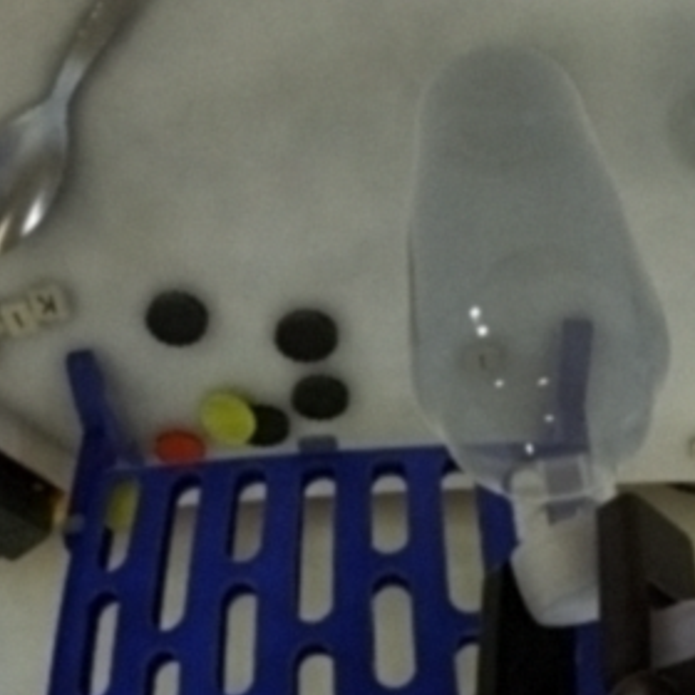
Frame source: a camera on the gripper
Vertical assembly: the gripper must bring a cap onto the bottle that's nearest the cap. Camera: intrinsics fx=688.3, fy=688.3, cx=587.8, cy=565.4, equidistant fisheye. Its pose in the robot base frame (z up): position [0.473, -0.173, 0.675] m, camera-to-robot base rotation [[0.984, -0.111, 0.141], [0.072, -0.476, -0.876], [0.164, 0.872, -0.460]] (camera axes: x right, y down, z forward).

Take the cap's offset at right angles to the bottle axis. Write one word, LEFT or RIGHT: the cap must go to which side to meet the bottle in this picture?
LEFT
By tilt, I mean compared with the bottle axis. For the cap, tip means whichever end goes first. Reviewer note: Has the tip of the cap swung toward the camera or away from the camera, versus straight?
The tip has swung 9° toward the camera.
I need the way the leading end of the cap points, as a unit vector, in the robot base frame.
[-0.12, 0.13, -0.98]
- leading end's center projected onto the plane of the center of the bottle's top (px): [574, 521]
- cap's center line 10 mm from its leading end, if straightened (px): [587, 587]
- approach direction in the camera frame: [-0.16, -0.87, 0.46]
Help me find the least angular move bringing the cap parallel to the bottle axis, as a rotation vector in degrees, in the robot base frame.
[-8, -7, 0]
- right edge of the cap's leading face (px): [645, 524]
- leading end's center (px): [578, 543]
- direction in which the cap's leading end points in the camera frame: [-0.27, -0.91, 0.32]
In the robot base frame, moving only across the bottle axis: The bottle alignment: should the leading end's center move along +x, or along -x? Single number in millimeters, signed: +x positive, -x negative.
-1.5
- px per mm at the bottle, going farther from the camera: 2.5
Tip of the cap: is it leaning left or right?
Left.
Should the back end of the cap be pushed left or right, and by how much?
Left, 6°
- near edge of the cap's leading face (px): [575, 516]
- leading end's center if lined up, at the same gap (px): [571, 545]
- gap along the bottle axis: 5.2 mm
